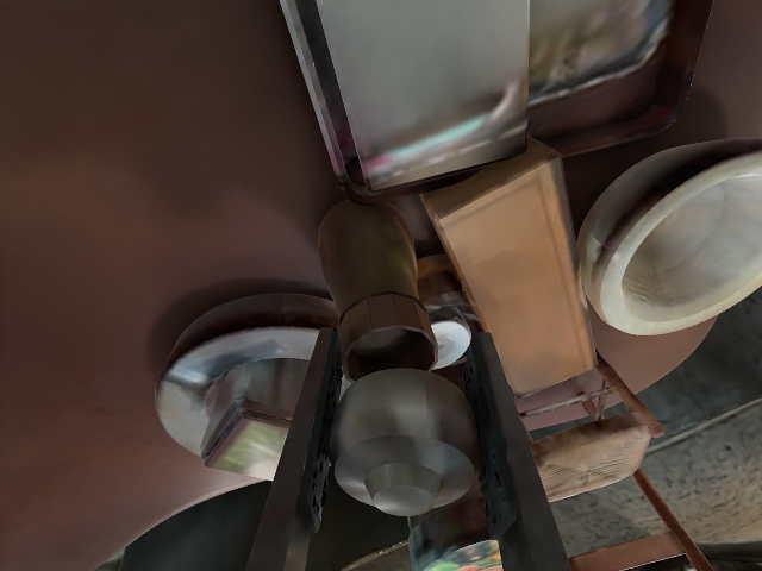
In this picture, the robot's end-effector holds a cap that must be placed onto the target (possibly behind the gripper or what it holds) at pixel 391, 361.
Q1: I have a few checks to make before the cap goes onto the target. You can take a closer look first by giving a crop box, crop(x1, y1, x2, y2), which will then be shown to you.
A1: crop(220, 270, 520, 570)
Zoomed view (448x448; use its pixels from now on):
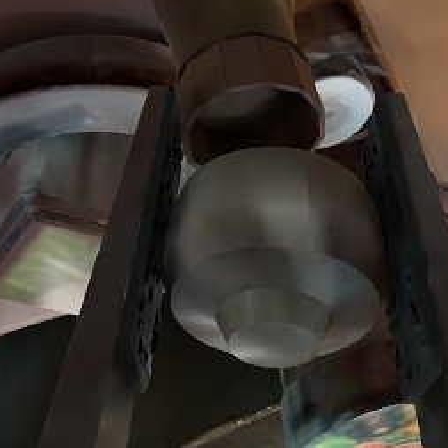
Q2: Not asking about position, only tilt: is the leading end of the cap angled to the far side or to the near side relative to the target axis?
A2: Far side
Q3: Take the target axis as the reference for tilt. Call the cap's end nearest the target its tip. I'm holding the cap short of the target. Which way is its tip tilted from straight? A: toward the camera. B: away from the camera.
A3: B
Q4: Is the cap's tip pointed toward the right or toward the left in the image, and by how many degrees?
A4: Toward the right, 10°
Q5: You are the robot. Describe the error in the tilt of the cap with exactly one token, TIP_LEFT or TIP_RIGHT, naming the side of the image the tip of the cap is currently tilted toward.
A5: TIP_RIGHT
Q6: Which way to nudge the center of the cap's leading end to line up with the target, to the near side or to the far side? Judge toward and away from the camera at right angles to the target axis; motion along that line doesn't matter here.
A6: Far side
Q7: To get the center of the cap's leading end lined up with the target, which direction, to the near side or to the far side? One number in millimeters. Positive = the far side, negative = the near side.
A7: +2.9
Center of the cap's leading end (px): (273, 214)
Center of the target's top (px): (254, 136)
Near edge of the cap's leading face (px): (259, 145)
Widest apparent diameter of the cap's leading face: 197 px
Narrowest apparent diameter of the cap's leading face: 125 px
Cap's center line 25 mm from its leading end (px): (274, 339)
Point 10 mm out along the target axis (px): (262, 169)
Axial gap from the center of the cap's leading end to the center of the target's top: 24.1 mm
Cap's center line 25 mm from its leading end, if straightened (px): (301, 340)
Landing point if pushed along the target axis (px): (254, 128)
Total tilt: 11°
